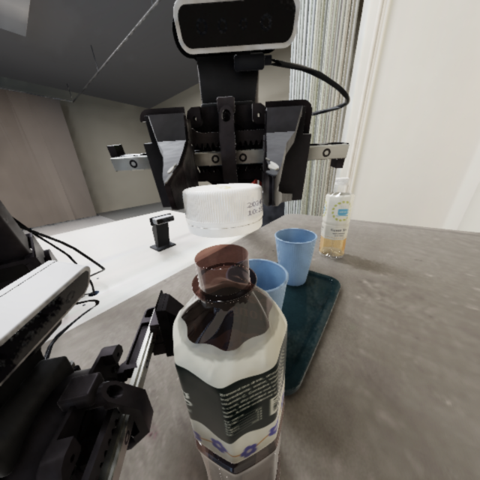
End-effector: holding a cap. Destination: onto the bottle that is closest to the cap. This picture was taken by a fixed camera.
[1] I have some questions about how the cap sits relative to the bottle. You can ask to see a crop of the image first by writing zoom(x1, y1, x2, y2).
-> zoom(170, 160, 290, 280)
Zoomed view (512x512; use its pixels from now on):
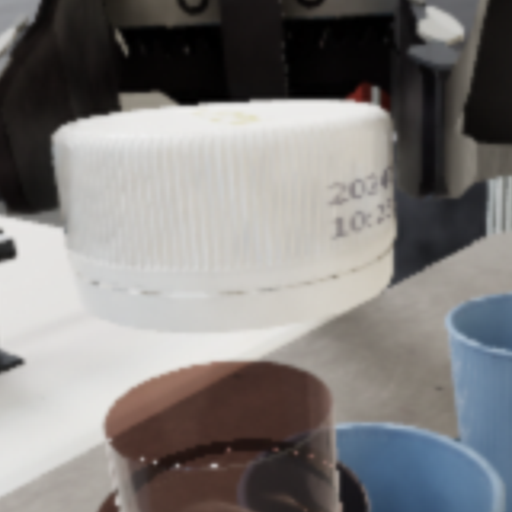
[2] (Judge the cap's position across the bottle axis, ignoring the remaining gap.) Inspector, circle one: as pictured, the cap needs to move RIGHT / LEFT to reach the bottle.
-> Left
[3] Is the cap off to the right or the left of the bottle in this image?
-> The right
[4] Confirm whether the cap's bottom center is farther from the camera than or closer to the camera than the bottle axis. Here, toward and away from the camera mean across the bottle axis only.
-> closer
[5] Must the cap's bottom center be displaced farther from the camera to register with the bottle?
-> yes
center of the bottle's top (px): (219, 404)
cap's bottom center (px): (236, 277)
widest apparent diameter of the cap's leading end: 315 px
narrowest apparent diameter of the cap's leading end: 93 px
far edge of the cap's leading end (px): (230, 240)
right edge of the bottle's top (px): (333, 392)
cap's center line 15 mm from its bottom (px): (223, 116)
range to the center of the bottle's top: 8.0 cm
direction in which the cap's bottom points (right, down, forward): [0.05, 0.93, 0.37]
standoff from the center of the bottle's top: 14.6 mm
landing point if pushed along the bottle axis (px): (249, 412)
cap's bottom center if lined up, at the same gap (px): (205, 273)
